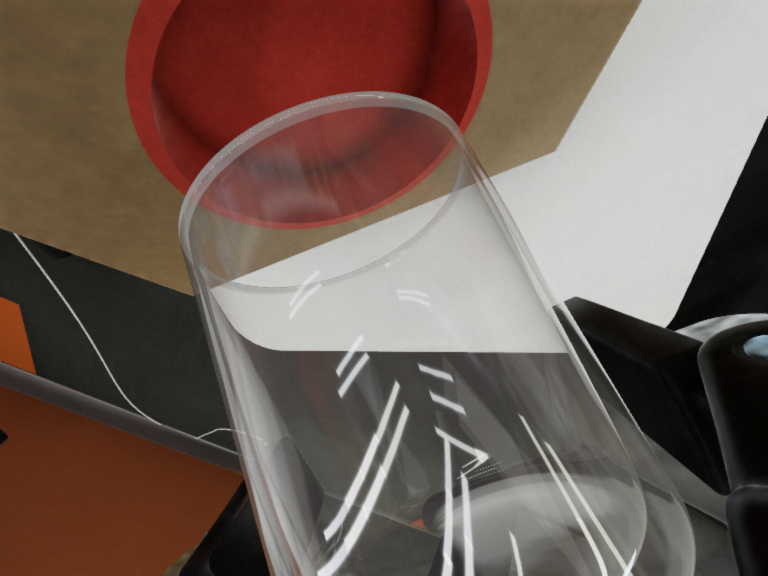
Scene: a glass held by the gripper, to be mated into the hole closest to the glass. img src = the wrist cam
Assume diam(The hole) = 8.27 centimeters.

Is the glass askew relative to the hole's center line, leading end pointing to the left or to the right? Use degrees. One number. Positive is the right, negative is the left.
-3
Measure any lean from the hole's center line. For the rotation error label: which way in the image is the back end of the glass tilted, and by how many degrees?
Right, 3°
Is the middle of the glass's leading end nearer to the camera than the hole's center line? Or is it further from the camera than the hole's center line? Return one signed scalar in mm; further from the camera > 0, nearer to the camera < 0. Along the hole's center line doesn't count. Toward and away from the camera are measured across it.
13
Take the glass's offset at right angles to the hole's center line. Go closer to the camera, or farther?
Closer.
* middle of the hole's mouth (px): (335, 134)
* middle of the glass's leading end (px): (338, 220)
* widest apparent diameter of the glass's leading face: 301 px
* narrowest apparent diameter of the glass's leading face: 177 px
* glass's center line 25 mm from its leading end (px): (370, 294)
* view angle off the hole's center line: 46°
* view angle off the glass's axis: 58°
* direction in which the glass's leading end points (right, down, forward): [-0.39, -0.87, 0.30]
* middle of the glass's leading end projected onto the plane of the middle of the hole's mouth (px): (321, 173)
